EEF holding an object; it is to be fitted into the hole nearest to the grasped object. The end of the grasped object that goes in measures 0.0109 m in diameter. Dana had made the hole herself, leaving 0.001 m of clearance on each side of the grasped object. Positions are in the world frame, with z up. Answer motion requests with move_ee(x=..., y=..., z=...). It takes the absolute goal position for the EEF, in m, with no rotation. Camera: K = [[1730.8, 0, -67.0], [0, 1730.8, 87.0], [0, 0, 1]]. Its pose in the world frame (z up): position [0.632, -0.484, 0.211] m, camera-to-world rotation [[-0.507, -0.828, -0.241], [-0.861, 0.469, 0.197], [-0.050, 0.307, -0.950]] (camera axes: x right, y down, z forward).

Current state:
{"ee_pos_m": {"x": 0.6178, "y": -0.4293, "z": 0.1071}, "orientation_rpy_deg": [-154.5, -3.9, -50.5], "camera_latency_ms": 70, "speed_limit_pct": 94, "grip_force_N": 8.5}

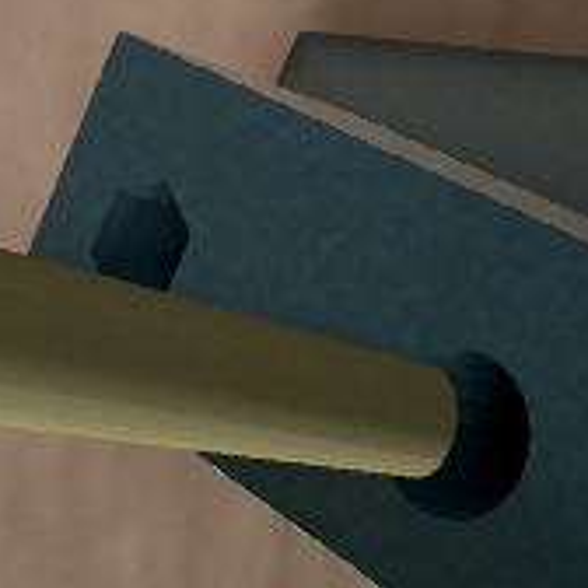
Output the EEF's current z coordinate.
0.1071 m

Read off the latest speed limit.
94%

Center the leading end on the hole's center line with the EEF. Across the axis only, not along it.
move_ee(x=0.6172, y=-0.4303, z=0.1087)
